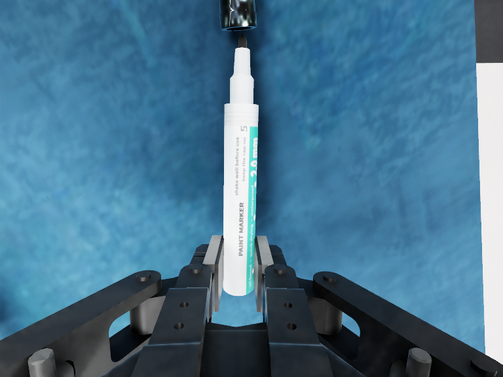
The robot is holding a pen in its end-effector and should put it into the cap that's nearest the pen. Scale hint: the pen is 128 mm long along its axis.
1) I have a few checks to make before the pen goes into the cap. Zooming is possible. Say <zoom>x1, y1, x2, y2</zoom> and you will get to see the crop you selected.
<zoom>190, 0, 290, 100</zoom>
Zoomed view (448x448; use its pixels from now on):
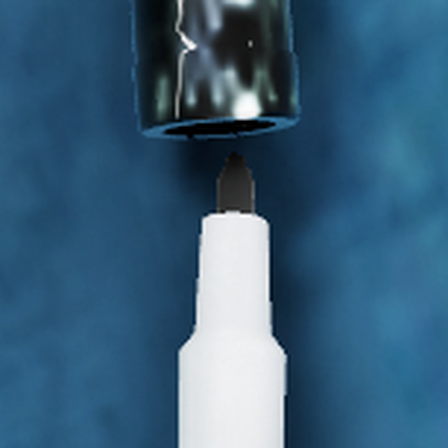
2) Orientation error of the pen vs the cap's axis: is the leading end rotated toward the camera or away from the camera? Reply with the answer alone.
Away
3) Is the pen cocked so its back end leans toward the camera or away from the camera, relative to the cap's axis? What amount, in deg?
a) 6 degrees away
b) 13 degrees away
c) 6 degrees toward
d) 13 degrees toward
d
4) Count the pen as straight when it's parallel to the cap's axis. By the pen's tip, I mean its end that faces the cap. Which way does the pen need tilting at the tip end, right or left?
Left
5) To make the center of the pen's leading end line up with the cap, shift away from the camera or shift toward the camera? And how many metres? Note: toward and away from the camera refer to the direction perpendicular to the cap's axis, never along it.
Unclear from this view: probably between 0.0100 m toward and 0.0010 m away. A closer look or another angle would help.
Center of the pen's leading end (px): (236, 155)
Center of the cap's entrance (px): (219, 128)
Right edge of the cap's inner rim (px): (276, 124)
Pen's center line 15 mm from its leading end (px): (233, 308)
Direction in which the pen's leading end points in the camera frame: [0.02, -0.98, -0.17]
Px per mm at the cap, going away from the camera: 1.2
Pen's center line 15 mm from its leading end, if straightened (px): (247, 311)
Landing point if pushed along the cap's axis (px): (234, 129)
